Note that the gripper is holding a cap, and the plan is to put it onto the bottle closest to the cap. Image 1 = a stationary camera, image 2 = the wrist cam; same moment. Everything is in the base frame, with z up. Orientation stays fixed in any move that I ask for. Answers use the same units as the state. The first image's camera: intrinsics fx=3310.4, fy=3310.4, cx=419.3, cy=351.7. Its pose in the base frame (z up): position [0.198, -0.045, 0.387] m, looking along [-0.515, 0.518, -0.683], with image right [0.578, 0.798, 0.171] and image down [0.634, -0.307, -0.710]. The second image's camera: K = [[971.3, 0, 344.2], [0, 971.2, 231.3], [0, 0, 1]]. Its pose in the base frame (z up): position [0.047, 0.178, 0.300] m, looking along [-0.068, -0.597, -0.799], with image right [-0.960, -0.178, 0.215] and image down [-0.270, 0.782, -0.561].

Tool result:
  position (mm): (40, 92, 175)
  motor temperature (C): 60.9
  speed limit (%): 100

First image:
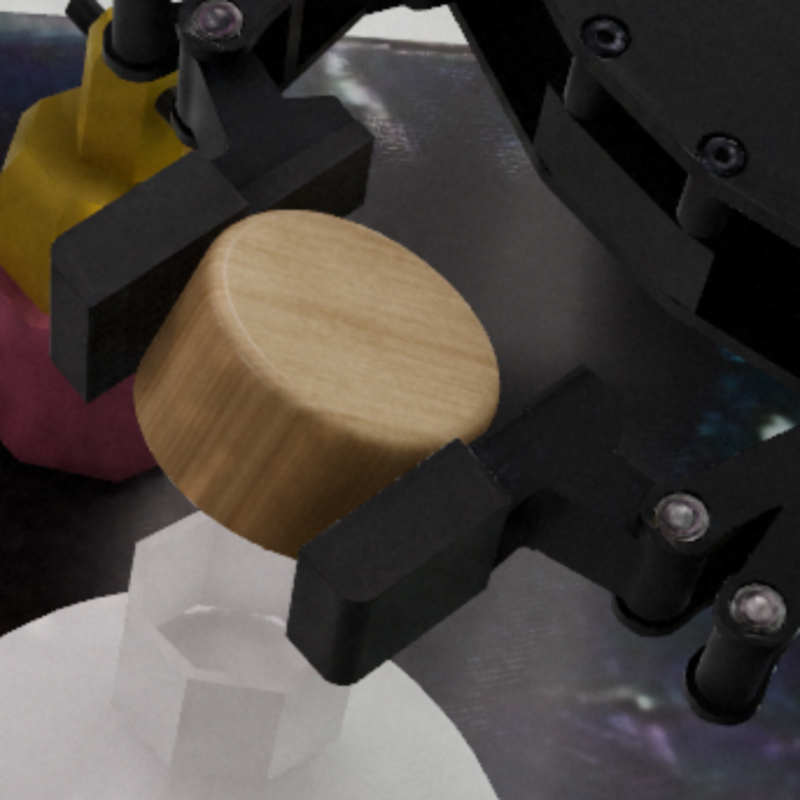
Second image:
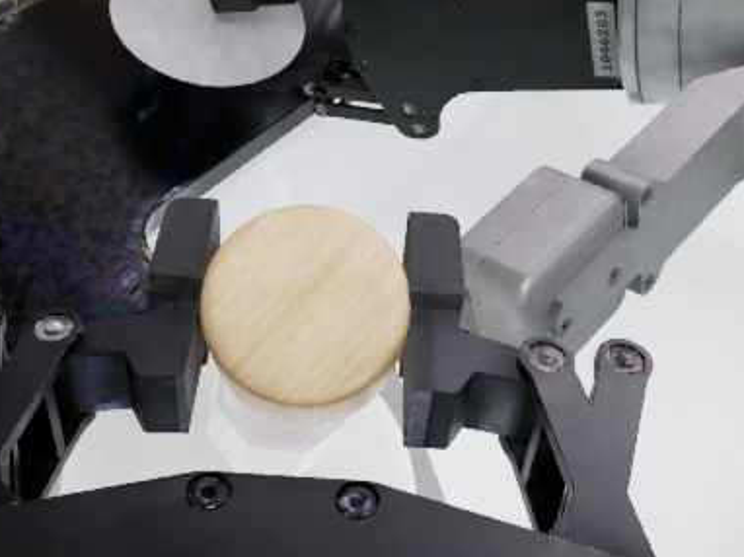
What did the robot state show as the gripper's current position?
(40, 92, 175)
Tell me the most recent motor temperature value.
60.9 C
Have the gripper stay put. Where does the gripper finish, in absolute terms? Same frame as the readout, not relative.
(40, 92, 175)
